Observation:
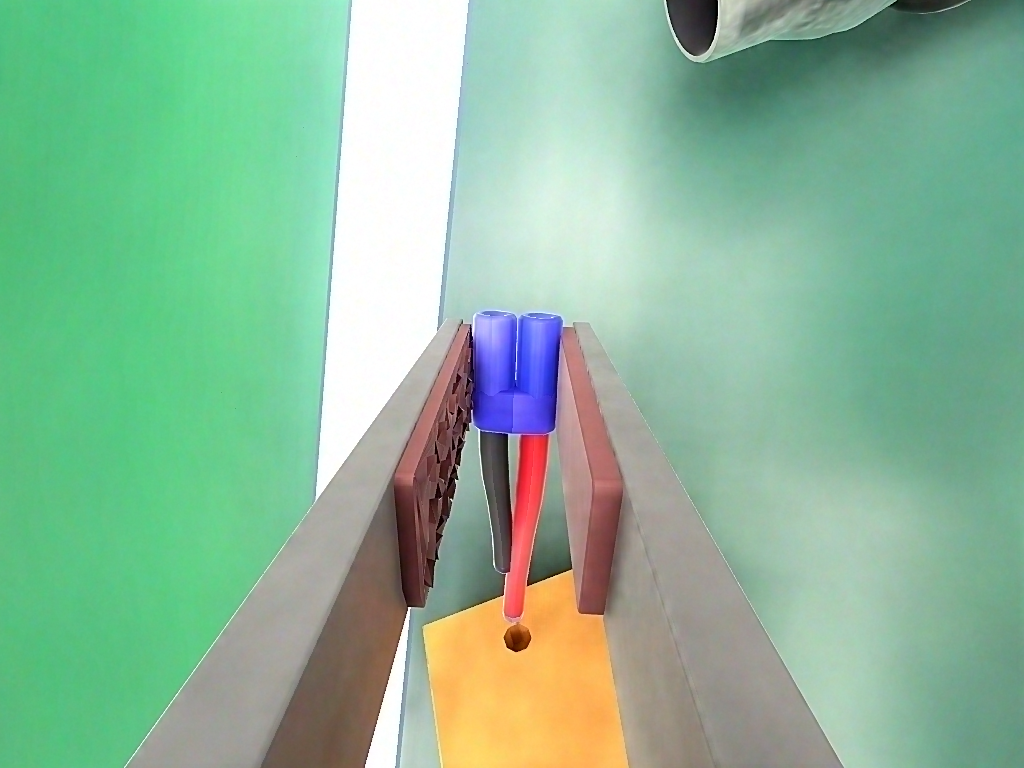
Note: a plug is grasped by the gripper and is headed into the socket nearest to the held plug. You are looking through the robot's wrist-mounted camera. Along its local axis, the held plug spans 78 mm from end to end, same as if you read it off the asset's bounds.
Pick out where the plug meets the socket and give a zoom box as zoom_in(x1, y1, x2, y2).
zoom_in(430, 520, 600, 690)
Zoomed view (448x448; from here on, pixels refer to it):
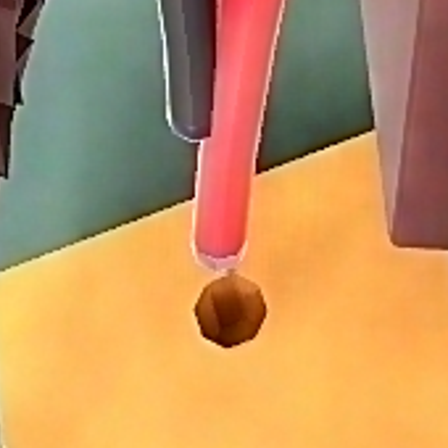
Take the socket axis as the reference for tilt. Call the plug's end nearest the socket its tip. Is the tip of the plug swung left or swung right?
It's swung left.
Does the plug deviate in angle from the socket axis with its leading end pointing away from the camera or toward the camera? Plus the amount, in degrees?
toward, 14 deg
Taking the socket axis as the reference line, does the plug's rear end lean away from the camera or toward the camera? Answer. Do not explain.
away
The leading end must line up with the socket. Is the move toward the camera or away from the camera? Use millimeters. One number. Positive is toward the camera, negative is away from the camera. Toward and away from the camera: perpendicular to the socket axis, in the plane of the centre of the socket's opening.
-0.3
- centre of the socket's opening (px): [230, 310]
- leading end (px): [218, 262]
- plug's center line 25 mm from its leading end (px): [226, 46]
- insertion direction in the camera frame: [0.15, 0.80, 0.58]
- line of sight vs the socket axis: 26 deg
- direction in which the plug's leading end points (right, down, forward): [-0.03, 0.95, 0.32]
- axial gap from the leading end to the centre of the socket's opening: 10.2 mm
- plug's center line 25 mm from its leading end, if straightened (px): [173, 115]
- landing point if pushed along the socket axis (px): [233, 312]
